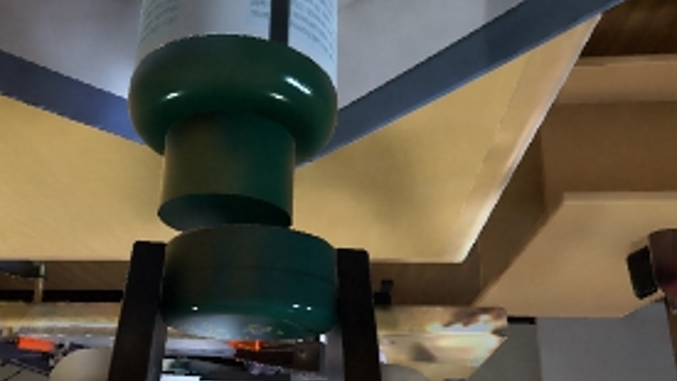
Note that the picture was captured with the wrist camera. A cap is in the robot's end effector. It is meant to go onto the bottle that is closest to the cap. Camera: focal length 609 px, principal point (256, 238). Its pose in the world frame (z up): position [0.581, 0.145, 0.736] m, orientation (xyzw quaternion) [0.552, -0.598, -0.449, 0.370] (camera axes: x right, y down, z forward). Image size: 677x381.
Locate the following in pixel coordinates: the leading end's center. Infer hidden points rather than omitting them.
(251, 251)
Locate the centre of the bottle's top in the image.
(225, 219)
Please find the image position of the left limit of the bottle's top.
(157, 215)
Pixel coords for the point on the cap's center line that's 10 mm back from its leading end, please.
(249, 293)
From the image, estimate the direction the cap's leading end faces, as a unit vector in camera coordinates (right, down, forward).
[0.03, -0.95, 0.31]
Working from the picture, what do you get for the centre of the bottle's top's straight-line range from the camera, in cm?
14.1 cm
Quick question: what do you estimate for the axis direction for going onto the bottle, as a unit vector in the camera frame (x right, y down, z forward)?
[0.05, -0.94, 0.32]
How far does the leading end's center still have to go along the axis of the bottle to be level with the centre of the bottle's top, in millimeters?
6.4 mm
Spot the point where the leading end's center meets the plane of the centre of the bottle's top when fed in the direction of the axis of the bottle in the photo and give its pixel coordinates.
(252, 225)
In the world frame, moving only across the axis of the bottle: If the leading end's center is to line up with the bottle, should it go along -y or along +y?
+y
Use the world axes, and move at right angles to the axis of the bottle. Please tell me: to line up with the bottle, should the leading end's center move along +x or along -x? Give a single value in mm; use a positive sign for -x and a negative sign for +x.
-3.8
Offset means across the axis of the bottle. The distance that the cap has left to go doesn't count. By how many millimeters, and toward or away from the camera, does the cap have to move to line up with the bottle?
2.7 mm toward the camera.
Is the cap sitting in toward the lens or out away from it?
out
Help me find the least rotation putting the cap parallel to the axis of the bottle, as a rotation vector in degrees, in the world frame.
[-1, 1, 0]
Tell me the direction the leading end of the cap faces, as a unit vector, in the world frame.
[0.02, 0.02, -1.00]
